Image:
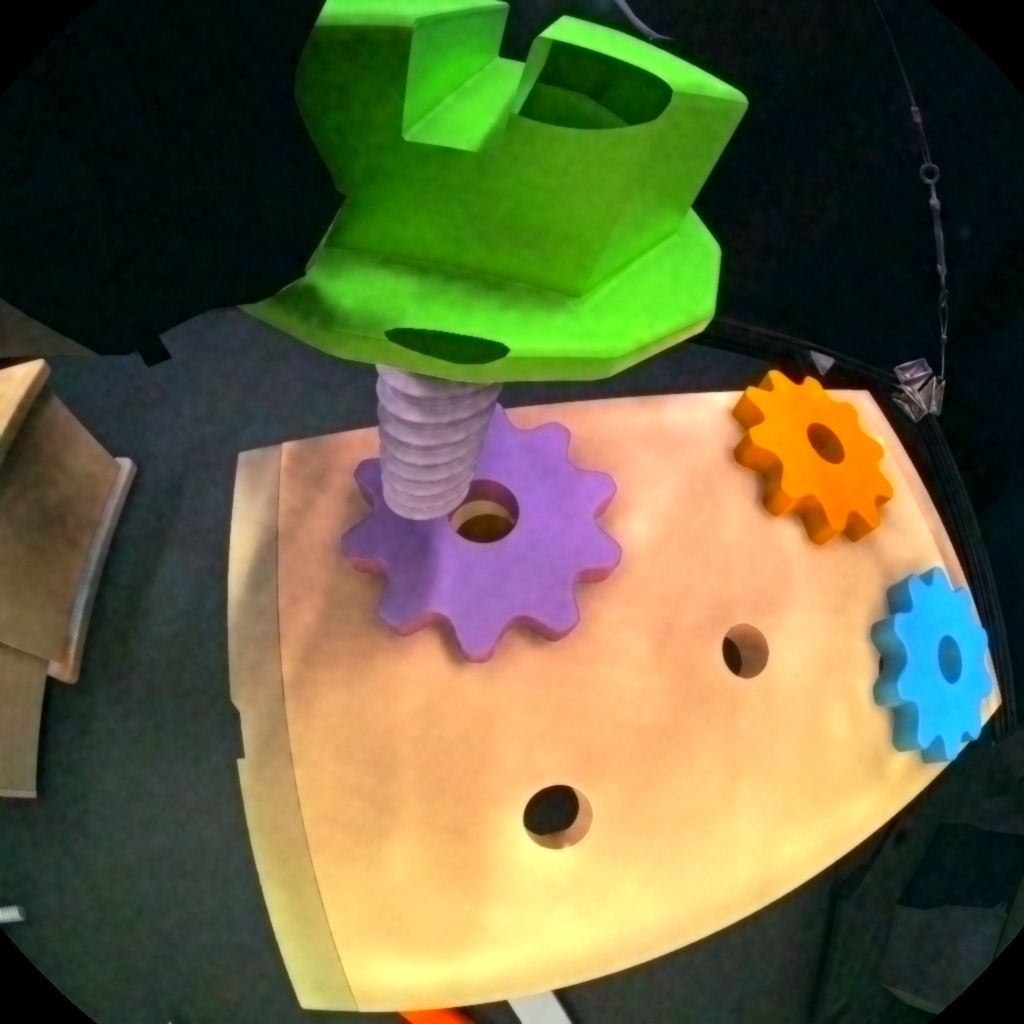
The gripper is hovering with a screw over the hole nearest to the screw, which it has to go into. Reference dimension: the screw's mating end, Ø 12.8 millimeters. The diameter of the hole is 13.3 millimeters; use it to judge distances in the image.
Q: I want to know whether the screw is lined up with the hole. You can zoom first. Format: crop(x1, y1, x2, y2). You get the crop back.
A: crop(150, 190, 670, 710)
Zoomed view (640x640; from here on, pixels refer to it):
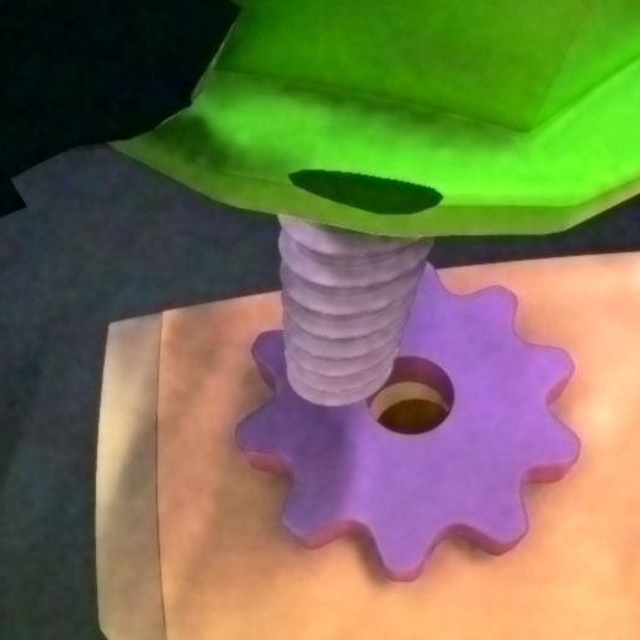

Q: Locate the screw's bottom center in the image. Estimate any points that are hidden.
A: (333, 370)

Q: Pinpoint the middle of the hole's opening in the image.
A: (410, 393)

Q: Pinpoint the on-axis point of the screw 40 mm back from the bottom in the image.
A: (369, 92)

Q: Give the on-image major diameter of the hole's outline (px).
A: 89 px

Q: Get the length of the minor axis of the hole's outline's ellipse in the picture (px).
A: 77 px

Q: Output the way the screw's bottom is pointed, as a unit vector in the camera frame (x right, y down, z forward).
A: [-0.22, 0.39, 0.90]

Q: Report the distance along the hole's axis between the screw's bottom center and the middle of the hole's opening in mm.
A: 16 mm

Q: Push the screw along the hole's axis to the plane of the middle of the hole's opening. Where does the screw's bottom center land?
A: (344, 427)

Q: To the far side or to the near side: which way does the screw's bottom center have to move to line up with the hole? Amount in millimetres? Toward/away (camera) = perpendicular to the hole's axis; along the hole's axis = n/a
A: Far side, 5 mm

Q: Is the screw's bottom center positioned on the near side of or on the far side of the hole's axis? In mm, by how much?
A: Near side, 5 mm

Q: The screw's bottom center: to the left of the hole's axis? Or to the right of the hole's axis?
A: Left

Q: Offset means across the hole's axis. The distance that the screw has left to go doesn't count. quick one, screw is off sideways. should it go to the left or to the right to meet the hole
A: to the right

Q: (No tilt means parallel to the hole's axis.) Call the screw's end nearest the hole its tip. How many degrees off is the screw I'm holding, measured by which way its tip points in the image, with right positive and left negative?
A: -7.7°

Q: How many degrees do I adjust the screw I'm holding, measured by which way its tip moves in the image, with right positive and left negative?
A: 7.7°

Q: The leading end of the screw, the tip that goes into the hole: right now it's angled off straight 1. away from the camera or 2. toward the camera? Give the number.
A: 1

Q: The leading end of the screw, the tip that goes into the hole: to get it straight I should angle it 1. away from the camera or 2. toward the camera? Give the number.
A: 2
